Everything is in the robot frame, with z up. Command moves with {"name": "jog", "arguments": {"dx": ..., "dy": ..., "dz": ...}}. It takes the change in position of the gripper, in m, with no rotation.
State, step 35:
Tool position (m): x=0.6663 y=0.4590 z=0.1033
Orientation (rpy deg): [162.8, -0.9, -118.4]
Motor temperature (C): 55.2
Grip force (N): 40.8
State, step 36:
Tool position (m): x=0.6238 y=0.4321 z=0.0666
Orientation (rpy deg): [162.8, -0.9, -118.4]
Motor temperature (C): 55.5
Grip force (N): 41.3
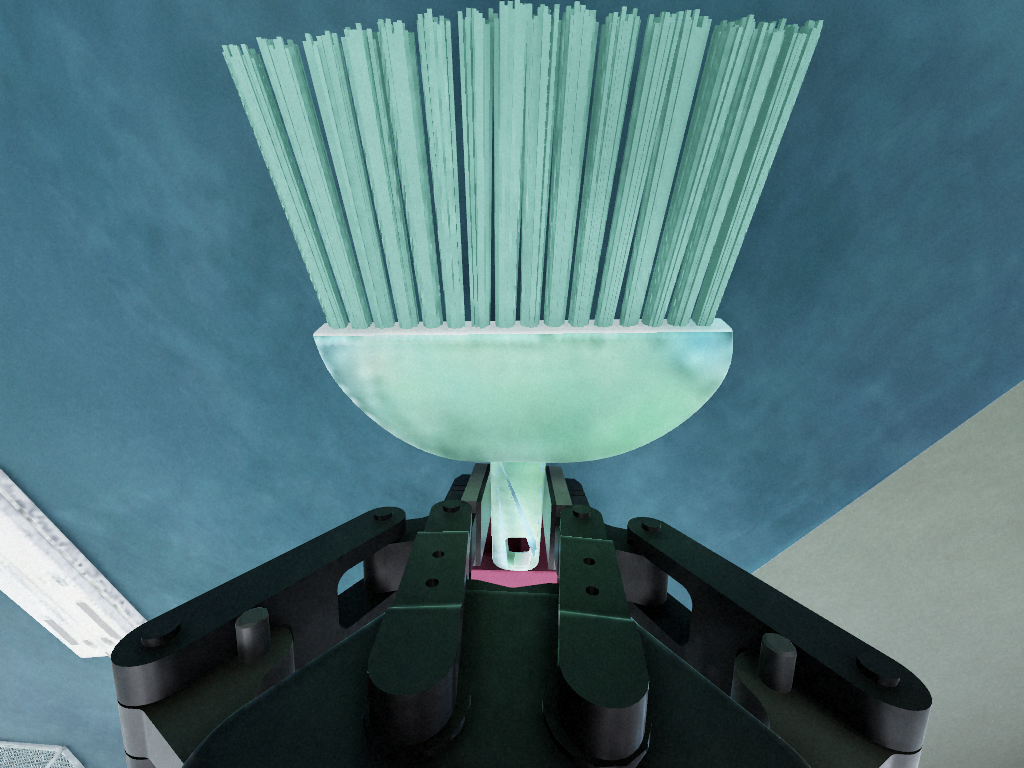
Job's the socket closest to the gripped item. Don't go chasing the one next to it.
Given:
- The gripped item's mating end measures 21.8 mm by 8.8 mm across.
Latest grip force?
41.3 N
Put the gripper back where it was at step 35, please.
{"name": "jog", "arguments": {"dx": 0.0425, "dy": 0.0269, "dz": 0.0367}}
